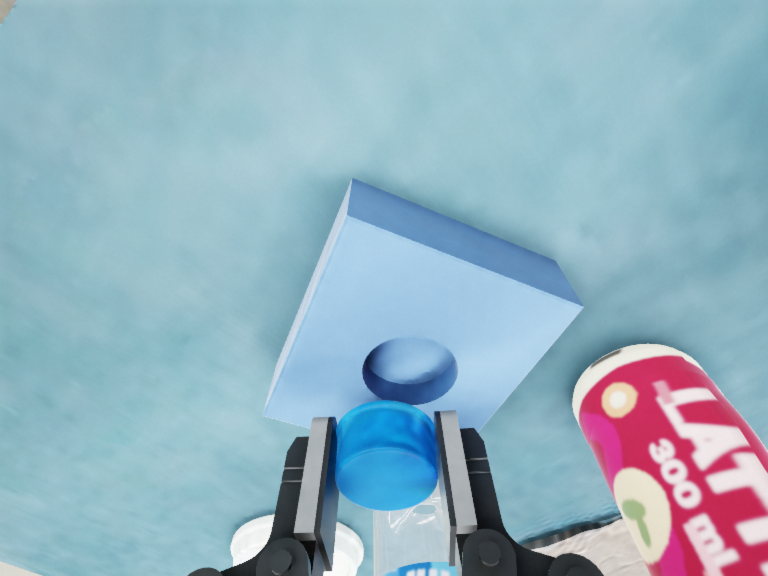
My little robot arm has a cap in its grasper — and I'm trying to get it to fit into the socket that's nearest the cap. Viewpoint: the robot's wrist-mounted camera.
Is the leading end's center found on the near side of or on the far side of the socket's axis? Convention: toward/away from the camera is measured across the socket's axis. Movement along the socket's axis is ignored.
Far side
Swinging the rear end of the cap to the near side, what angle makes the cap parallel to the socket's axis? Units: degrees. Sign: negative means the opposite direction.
-1
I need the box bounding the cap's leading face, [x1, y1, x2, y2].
[335, 398, 436, 465]
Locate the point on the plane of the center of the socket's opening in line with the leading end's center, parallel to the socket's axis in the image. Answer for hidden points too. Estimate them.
[385, 386]
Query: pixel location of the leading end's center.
[386, 434]
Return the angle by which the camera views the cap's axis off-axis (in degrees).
51 deg
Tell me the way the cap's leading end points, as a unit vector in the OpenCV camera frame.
[-0.01, -0.54, 0.84]
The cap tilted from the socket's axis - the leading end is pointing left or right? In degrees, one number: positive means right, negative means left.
-1
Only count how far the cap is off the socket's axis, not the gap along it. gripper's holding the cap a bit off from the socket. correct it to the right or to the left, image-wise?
to the right
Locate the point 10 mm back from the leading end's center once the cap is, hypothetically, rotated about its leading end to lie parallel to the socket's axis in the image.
[386, 461]
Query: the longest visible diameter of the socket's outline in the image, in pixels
96 px
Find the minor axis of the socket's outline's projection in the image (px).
69 px
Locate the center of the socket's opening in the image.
[410, 372]
